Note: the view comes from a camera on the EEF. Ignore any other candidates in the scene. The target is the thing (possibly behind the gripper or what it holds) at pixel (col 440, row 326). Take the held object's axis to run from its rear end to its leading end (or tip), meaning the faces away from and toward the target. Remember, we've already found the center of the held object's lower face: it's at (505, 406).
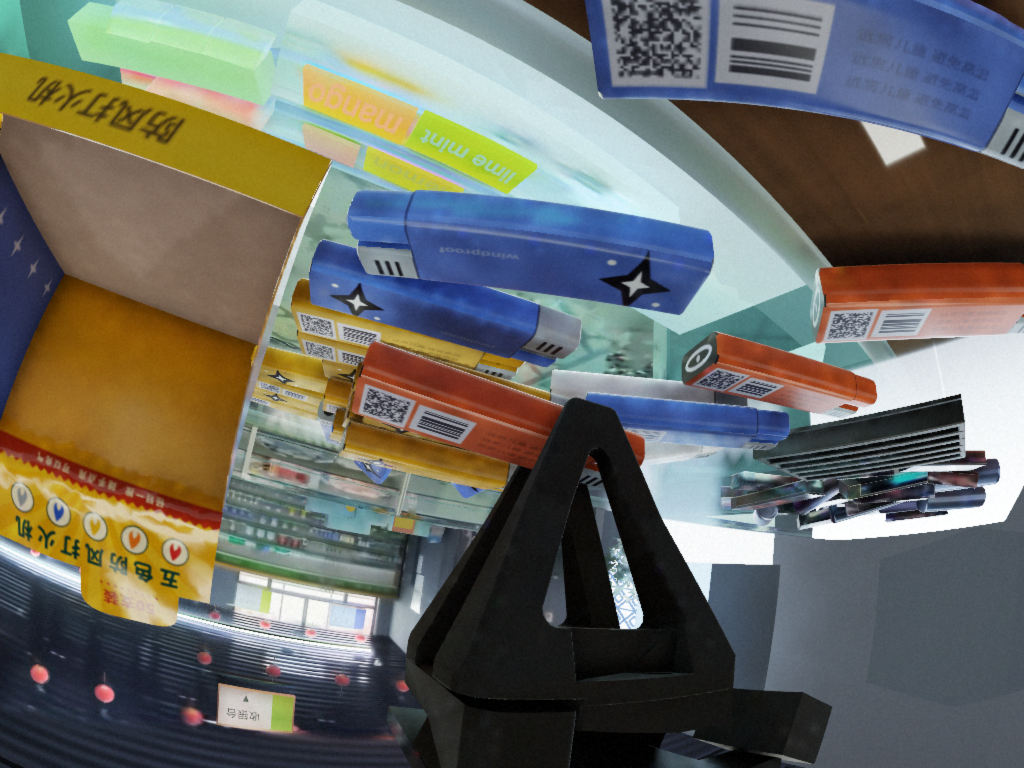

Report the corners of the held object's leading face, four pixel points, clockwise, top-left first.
(373, 335), (646, 431), (604, 459), (362, 380)

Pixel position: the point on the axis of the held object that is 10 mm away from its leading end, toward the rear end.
(500, 437)

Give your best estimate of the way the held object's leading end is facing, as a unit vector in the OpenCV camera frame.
[0.14, -0.82, 0.55]

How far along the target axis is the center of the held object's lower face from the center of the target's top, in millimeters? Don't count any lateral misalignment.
21.0 mm

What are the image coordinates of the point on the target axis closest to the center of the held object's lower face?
(425, 391)

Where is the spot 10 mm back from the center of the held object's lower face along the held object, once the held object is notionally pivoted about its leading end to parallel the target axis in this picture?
(500, 440)

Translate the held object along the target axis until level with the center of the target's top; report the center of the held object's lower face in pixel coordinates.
(515, 340)

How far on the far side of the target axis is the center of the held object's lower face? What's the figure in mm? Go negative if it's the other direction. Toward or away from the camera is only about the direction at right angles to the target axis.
+0.3

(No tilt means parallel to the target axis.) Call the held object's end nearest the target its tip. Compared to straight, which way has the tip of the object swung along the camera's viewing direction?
Away from the camera

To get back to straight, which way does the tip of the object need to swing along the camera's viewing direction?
Toward the camera

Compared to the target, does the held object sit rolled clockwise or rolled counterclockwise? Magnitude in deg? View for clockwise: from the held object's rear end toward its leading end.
1 deg counterclockwise

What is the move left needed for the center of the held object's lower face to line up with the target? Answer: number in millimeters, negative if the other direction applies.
+23.2

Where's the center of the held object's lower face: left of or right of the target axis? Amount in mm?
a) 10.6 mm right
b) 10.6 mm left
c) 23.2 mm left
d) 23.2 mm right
d

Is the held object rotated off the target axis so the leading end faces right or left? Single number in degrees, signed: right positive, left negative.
+2

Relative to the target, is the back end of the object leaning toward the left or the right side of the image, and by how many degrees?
Toward the left side, 2 degrees

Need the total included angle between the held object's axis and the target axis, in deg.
14
